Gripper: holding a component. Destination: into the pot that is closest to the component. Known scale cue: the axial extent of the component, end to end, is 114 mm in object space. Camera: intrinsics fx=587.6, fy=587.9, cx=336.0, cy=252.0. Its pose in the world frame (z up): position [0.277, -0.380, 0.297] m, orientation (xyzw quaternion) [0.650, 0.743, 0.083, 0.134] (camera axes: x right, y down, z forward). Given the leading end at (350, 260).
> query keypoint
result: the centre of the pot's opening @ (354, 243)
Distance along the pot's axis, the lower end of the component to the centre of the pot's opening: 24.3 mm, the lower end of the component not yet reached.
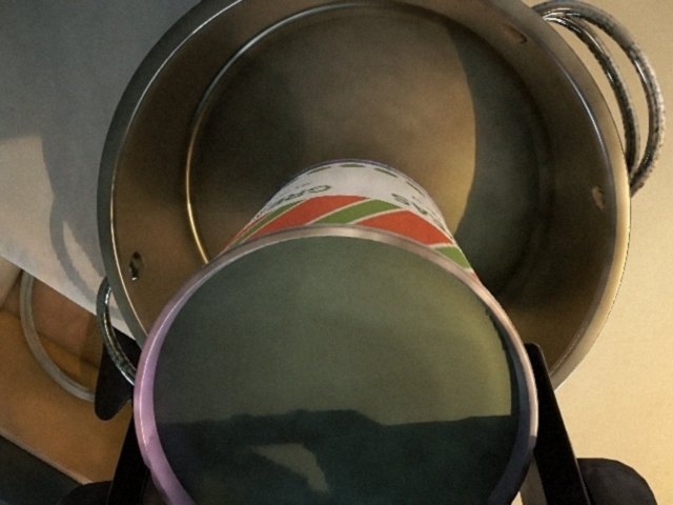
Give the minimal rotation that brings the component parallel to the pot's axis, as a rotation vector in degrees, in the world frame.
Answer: [2, 3, 0]
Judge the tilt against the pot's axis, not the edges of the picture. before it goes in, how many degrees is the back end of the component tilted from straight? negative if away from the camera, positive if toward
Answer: +3°
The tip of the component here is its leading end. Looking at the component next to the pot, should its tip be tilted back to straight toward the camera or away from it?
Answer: Its tip should be tilted back toward the camera.
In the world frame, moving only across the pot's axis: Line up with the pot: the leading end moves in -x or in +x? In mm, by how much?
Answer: +x, 0.5 mm
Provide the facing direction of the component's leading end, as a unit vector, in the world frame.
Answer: [0.05, -0.03, -1.00]
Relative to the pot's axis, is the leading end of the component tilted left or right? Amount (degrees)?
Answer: left, 2 degrees
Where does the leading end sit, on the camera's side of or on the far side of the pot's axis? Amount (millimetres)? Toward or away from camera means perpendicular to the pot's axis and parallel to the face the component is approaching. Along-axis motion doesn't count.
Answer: camera's side, 0.5 mm
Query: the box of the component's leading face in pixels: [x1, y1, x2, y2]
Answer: [250, 159, 451, 353]
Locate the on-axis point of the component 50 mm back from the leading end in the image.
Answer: (345, 306)
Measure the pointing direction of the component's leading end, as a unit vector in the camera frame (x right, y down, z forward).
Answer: [0.05, -0.25, 0.97]
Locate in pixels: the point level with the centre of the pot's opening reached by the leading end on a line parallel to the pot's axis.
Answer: (354, 241)
